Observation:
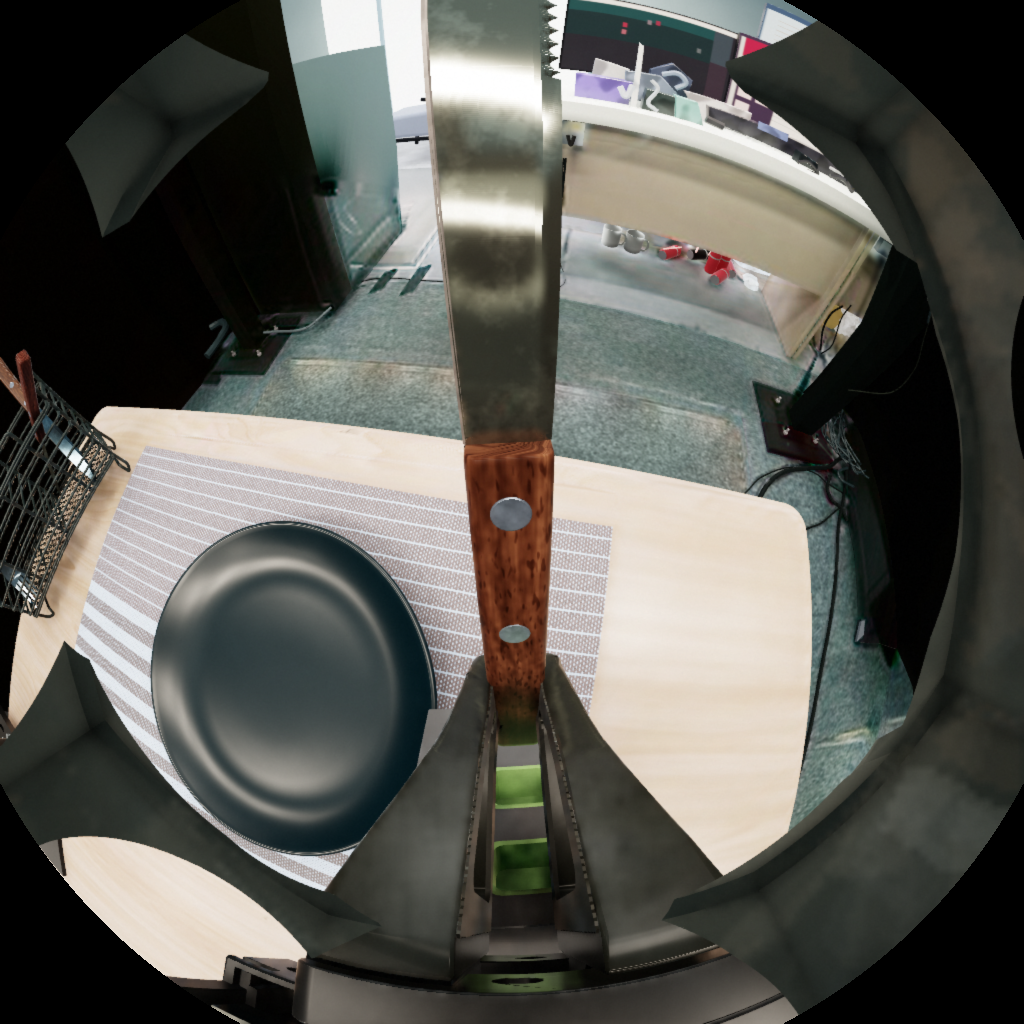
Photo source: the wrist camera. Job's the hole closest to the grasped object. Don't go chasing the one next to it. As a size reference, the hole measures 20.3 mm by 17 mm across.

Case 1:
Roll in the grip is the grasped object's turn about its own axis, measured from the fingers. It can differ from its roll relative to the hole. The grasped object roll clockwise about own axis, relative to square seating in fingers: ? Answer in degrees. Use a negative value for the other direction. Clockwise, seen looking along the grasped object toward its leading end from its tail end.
-1

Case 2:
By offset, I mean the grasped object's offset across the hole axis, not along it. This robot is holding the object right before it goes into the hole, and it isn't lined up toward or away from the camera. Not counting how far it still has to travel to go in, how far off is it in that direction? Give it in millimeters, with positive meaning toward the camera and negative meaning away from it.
-1.8 mm

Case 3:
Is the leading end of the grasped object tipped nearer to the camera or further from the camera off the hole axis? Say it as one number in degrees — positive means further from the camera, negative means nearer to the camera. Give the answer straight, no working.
27

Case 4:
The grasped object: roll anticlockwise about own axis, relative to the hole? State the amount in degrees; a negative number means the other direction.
-1

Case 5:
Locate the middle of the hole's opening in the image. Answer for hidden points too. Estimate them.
[520, 785]

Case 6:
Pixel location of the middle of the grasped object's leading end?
[517, 732]

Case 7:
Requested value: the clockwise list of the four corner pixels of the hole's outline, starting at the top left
[490, 770], [546, 767], [552, 801], [491, 805]

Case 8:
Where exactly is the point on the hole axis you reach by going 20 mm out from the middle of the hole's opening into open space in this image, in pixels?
[518, 747]

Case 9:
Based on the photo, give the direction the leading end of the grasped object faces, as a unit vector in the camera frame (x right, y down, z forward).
[0.02, 0.80, 0.60]

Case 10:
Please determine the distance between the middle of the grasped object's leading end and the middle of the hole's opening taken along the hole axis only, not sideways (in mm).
25.3 mm

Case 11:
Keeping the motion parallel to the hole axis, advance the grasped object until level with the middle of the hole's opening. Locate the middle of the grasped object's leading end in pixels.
[519, 782]

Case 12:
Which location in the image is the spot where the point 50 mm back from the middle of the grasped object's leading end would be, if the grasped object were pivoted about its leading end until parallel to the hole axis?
[511, 589]

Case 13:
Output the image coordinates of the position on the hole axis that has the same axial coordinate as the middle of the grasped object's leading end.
[518, 736]
